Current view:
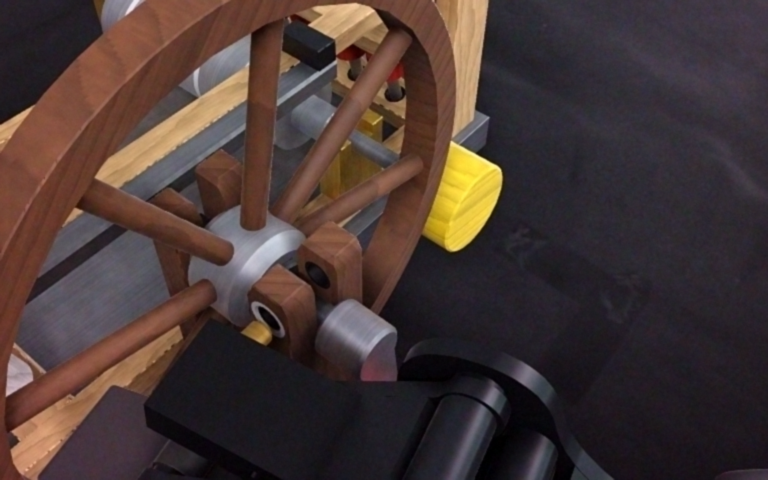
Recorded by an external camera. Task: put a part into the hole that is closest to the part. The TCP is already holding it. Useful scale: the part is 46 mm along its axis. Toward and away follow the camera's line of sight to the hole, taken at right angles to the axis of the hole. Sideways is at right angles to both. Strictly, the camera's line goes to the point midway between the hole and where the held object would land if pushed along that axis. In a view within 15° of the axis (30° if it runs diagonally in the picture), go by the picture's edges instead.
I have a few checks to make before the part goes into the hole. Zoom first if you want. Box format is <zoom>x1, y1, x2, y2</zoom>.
<zoom>210, 270, 310, 370</zoom>
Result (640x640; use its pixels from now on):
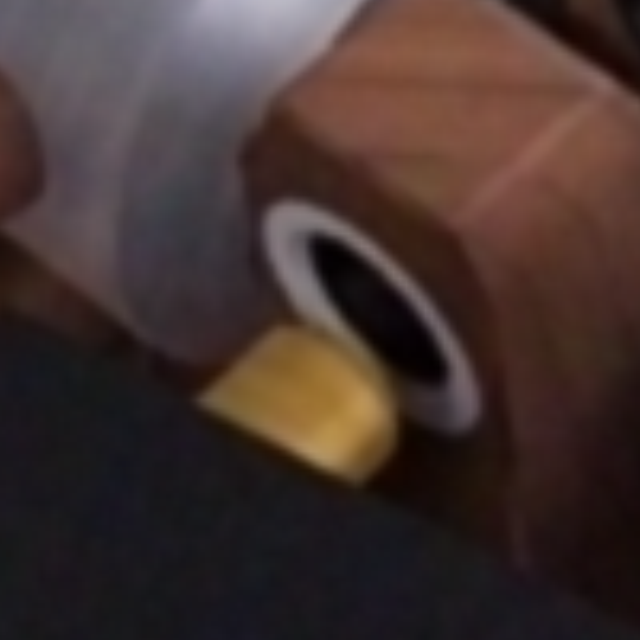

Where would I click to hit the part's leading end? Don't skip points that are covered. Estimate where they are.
(353, 371)

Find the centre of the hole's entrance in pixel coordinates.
(373, 316)

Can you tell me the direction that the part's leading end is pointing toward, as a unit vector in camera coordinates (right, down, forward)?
[0.62, -0.60, 0.51]

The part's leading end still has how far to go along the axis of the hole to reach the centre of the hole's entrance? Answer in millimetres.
3.2 mm

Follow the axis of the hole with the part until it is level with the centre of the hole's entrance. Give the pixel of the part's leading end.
(428, 302)

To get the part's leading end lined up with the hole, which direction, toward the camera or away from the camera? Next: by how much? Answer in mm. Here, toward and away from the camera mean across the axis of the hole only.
Away, 4.4 mm

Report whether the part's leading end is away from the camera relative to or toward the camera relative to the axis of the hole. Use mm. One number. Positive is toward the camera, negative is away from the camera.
4.4
